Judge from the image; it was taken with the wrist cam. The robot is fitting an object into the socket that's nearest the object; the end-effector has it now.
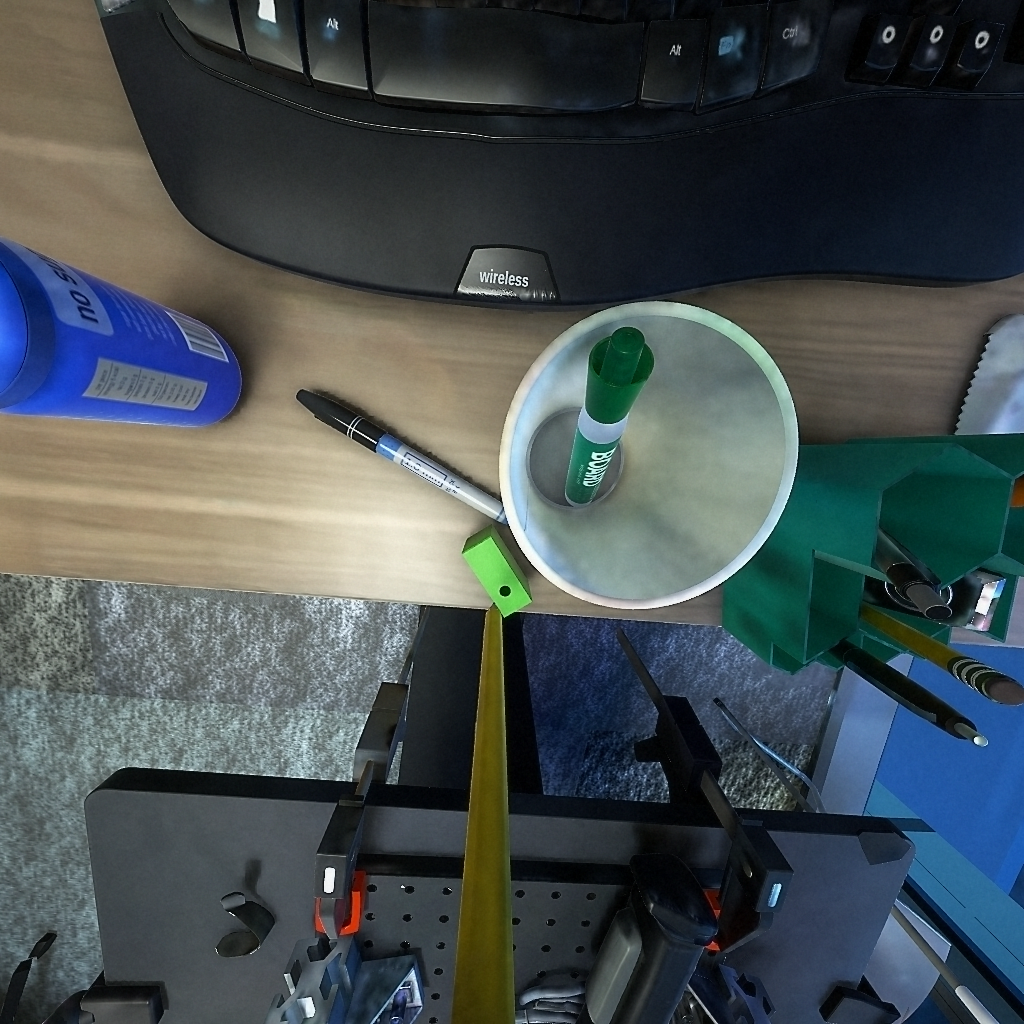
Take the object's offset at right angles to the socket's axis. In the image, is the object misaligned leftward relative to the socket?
Yes
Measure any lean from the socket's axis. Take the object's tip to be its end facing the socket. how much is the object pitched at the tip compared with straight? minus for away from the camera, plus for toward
-5.1°
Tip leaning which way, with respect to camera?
Away from the camera.
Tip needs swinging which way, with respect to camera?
Toward the camera.
